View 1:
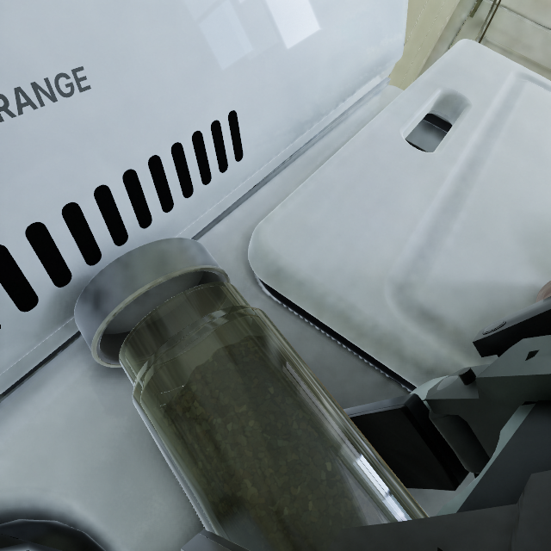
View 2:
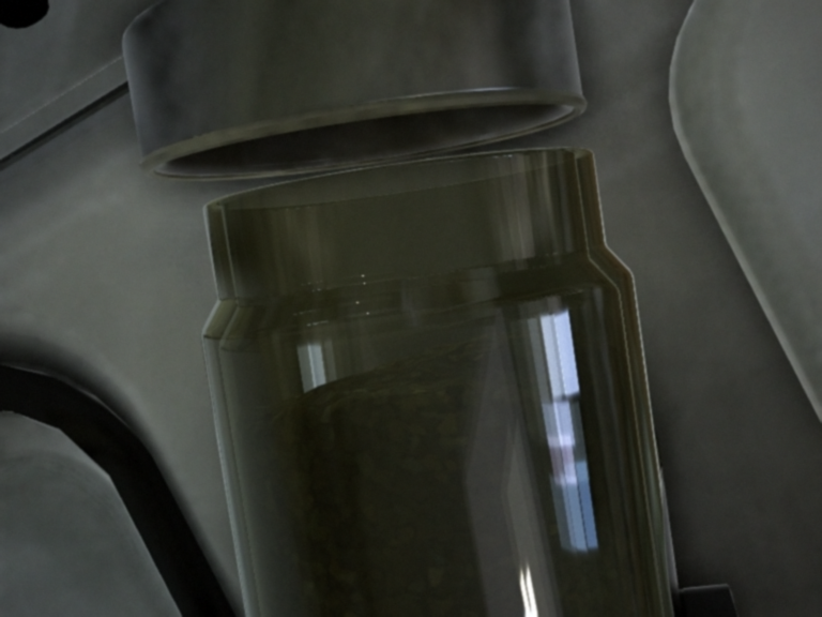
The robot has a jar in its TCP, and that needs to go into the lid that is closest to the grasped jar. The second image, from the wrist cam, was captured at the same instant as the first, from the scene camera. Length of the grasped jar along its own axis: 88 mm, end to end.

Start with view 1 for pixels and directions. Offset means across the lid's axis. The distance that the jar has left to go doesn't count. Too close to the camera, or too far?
Too far.
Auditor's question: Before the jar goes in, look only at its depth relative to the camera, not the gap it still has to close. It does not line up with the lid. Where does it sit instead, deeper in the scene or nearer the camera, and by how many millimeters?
Deeper in the scene, 1.5 mm
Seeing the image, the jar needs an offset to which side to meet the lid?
The left
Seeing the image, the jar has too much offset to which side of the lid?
The right
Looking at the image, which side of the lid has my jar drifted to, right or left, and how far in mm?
Right, 2.5 mm
